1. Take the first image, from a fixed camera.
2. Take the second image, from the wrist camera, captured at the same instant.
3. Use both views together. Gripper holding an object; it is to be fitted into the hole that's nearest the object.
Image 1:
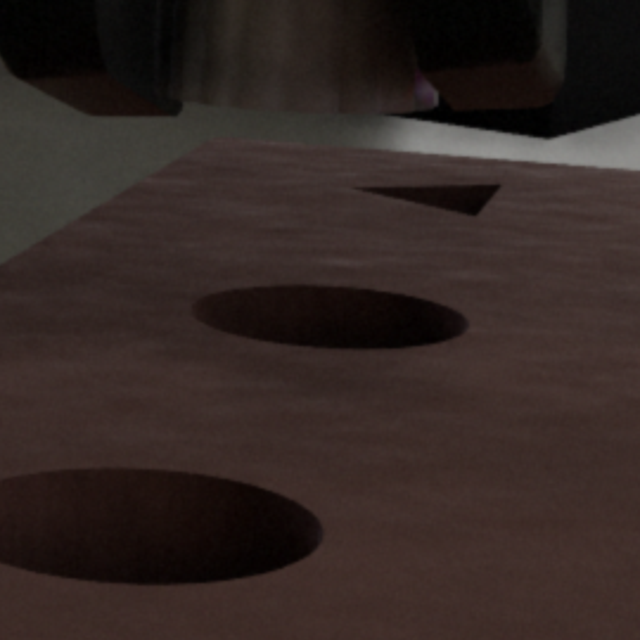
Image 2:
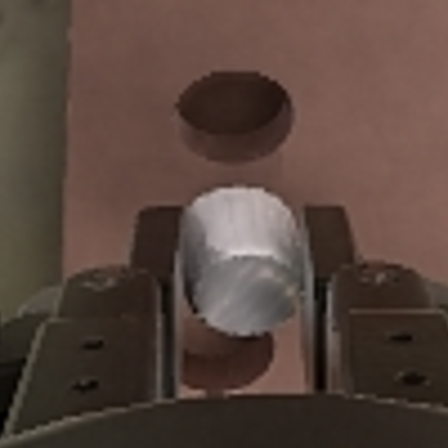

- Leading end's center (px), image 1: (293, 97)
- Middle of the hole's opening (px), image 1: (329, 315)
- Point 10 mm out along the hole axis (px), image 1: (334, 177)
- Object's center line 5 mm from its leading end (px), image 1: (295, 16)
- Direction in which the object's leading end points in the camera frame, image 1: [-0.04, 0.93, 0.37]
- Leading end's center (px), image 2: (236, 233)
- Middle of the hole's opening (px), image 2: (234, 117)
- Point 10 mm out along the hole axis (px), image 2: (239, 147)
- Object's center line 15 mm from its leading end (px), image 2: (245, 290)
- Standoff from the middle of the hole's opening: 17.1 mm
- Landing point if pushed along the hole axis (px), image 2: (227, 175)
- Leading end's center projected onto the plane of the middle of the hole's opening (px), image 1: (285, 353)
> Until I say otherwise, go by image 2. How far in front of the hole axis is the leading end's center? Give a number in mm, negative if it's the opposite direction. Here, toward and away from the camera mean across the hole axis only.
-10.4
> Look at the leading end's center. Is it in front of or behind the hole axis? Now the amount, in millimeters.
Behind, 10.4 mm
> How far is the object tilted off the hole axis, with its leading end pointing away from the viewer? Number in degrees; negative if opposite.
2
